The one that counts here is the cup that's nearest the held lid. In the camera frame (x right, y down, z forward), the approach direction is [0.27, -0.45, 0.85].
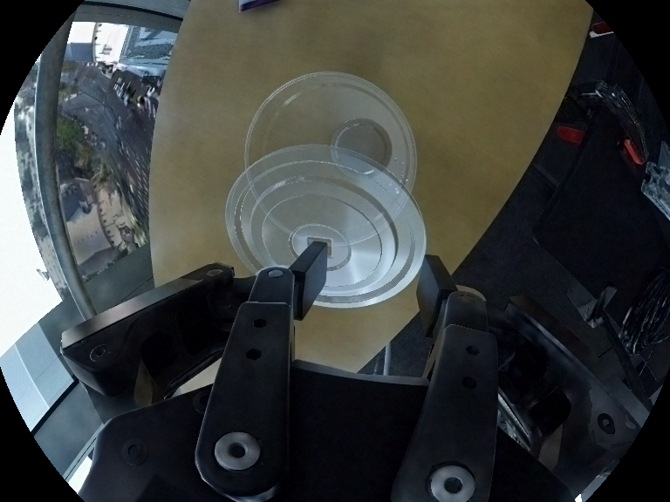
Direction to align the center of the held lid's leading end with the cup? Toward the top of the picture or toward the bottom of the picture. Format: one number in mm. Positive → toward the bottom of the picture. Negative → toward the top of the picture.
-36
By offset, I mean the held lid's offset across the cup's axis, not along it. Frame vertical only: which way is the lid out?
Toward the bottom
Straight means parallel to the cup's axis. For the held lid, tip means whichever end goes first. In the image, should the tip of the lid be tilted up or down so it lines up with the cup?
down
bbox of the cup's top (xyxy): [243, 70, 416, 245]
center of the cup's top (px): (321, 162)
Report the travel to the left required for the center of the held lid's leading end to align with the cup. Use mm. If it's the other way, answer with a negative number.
6
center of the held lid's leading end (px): (321, 242)
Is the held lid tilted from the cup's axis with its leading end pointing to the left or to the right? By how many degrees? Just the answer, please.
left, 5°
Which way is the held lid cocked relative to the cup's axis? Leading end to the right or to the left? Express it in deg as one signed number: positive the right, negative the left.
-5
